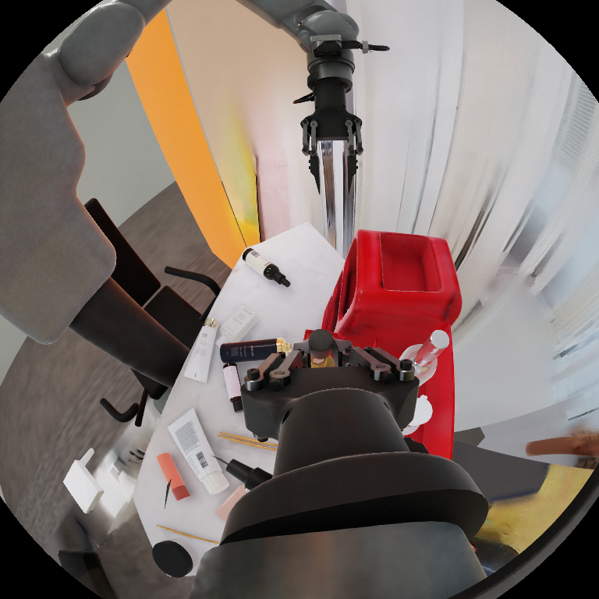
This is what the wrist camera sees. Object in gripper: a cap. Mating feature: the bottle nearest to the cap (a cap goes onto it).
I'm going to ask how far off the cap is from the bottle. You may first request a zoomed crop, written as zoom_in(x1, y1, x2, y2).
zoom_in(270, 300, 370, 400)
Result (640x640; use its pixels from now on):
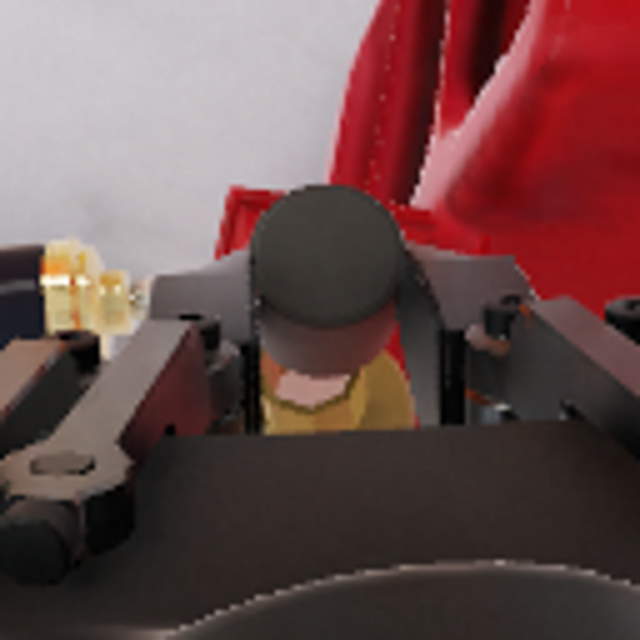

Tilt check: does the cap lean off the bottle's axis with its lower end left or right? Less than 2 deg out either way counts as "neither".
left

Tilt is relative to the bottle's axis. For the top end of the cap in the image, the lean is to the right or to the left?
right

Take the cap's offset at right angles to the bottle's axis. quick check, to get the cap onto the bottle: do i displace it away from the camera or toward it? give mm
toward the camera, 3.9 mm

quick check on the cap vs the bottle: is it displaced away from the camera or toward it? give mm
away from the camera, 3.9 mm
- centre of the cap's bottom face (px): [323, 311]
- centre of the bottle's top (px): [307, 363]
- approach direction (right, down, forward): [0.12, 0.55, 0.83]
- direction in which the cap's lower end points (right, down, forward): [0.05, 0.53, 0.84]
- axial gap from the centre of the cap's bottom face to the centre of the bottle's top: 10.6 mm
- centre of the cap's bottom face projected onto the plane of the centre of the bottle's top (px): [326, 336]
